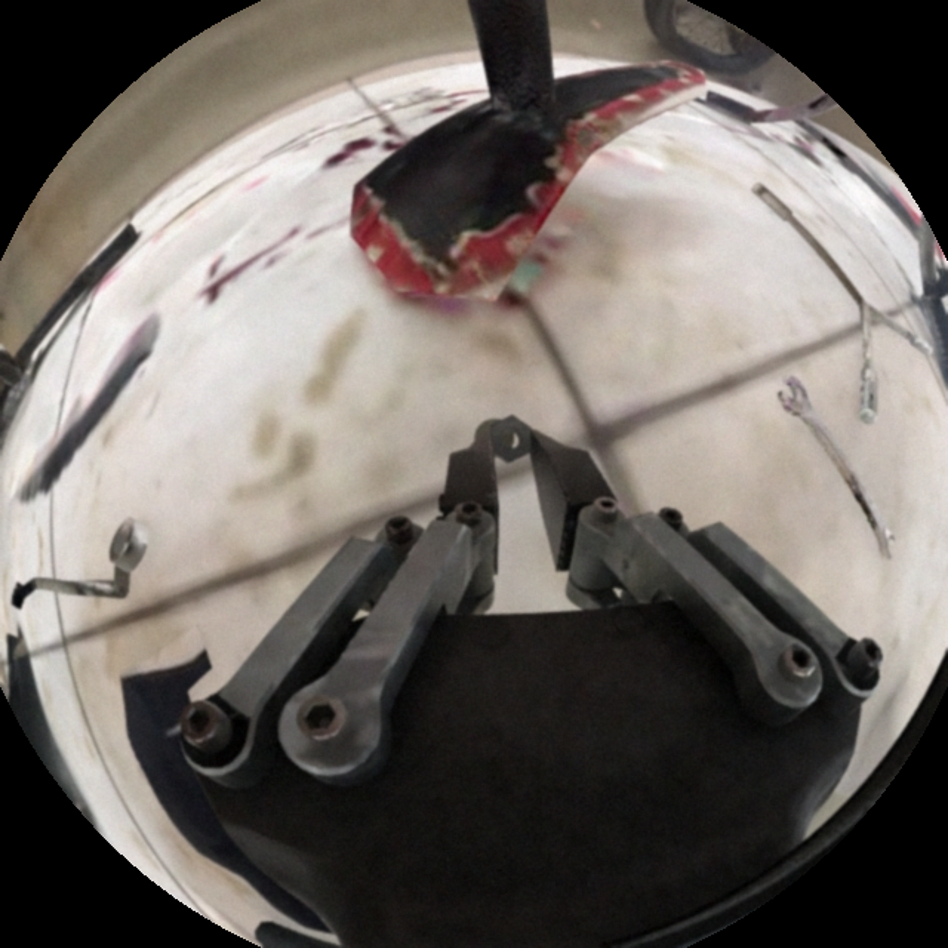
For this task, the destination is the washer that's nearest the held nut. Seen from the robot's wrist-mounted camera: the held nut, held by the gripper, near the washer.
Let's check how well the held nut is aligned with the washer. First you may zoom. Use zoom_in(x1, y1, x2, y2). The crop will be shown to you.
zoom_in(430, 370, 580, 520)
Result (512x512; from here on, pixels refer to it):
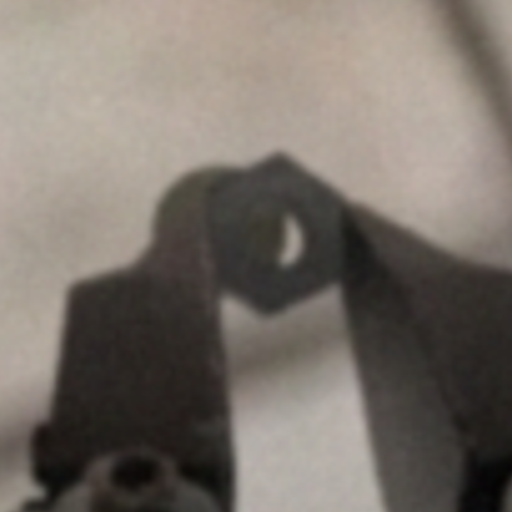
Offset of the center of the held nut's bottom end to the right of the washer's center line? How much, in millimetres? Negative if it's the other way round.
5.6
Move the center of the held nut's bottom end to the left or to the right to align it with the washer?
Left
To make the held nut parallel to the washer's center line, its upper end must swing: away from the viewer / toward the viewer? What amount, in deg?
Away, 11 deg
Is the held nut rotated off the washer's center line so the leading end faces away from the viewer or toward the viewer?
Away
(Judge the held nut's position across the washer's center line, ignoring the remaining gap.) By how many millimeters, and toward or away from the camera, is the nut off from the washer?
4.2 mm toward the camera.
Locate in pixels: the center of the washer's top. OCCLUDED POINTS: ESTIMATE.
(220, 227)
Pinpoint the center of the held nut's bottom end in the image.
(269, 242)
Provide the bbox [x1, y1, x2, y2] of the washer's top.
[151, 163, 288, 293]
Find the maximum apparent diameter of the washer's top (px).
137 px
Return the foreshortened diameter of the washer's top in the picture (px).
129 px
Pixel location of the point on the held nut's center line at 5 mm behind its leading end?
(273, 235)
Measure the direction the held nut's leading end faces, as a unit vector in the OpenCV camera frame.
[0.01, 0.05, 1.00]
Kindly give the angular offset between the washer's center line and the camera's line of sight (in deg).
20 deg
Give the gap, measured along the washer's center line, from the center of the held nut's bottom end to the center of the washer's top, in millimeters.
6.9 mm
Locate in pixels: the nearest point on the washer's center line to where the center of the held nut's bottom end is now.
(218, 206)
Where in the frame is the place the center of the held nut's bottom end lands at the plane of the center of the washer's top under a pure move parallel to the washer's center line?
(268, 262)
